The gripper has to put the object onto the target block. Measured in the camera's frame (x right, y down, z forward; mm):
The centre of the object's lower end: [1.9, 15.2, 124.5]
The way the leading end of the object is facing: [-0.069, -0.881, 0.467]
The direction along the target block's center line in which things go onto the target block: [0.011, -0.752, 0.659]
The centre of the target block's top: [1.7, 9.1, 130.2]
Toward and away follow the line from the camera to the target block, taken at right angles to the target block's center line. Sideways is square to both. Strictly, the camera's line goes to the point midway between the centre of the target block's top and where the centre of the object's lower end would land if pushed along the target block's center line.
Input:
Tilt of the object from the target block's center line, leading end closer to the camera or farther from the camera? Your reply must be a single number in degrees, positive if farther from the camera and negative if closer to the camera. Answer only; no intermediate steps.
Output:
-13
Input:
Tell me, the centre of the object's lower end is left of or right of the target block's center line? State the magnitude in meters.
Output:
0.000 m
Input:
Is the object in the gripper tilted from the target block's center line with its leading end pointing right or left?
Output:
Left
